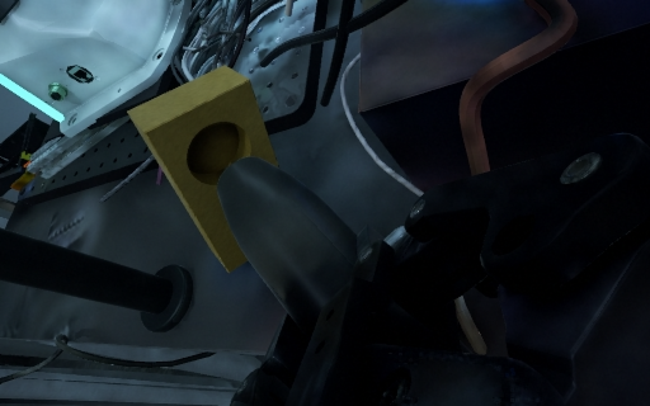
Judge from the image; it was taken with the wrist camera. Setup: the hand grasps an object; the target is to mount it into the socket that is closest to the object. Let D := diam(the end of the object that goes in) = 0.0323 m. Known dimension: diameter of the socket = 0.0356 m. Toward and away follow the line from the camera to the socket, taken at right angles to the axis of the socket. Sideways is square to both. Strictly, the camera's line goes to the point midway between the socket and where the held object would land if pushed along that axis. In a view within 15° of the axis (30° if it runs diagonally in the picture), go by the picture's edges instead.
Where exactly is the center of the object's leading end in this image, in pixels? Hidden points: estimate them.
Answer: x=240, y=177

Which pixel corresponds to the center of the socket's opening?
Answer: x=220, y=154

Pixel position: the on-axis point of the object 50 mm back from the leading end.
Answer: x=308, y=255

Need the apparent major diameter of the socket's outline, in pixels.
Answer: 68 px

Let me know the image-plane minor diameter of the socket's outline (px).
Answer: 58 px

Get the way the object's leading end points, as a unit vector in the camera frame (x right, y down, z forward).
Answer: [-0.63, -0.65, 0.44]

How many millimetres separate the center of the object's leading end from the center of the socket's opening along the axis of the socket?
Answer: 35 mm

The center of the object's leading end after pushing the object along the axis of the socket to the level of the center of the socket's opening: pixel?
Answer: x=208, y=147

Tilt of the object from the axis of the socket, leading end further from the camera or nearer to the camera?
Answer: Nearer

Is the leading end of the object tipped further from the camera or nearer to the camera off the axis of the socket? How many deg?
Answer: Nearer, 15°

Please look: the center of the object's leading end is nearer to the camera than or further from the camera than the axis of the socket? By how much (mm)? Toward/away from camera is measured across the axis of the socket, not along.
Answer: Nearer, 8 mm

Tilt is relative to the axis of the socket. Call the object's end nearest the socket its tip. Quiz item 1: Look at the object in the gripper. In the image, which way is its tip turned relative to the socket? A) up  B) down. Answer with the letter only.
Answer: A

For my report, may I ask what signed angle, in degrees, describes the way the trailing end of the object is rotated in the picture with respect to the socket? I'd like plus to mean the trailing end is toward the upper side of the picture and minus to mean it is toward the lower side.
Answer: -5°

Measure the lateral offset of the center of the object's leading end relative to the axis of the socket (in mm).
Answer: 8 mm
